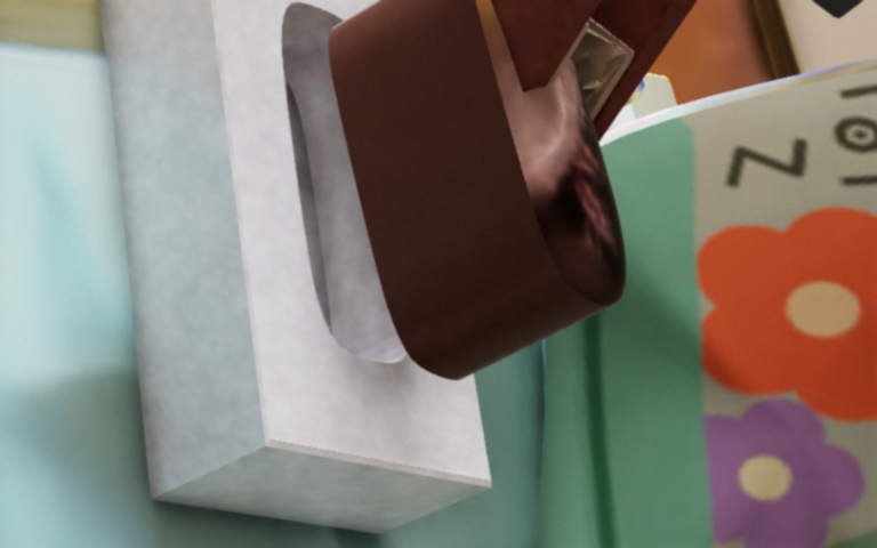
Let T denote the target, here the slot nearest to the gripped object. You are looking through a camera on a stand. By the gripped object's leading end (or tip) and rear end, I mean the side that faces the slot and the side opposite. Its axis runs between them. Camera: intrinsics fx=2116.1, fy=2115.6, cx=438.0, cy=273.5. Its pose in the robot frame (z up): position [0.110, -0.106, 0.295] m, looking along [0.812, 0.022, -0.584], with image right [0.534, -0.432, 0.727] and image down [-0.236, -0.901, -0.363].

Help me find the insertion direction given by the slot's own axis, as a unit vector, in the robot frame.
[0.00, 0.00, -1.00]

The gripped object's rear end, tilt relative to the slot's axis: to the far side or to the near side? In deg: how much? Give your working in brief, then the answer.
Leading end at [396, 199]
30 mm back along its center line: [516, 132]
If it were straight, that would be at [507, 139]
The difference has a component of 13.3 px to the far side
At about 2.74 px/mm, that's 13.3 / 2.74 = 4.9 mm
Its rear end leans asin(4.9 / 30) = 9° that way, so its leading end points to the near side
So: 9° to the far side

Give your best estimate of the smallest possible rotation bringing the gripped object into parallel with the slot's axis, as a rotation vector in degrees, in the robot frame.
[1, -9, 0]

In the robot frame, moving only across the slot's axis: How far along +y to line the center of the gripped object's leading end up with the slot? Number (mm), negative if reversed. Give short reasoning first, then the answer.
Move toward the bottom of the picture ≈ -8.7 mm, along [0.09, -1.00, 0.00]
Move to the far side ≈ 3.4 mm, along [1.00, 0.09, 0.00]
y: -8.7 × -1.0 + 3.4 × 0.09 = 9.0 mm
So: 9.0

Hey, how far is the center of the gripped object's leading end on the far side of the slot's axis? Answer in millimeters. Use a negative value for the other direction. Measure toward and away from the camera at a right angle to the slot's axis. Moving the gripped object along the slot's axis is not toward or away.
-3.4

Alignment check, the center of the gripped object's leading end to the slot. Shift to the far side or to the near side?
Far side
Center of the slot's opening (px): [345, 178]
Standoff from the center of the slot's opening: 11.3 mm
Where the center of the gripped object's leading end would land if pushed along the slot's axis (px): [357, 220]
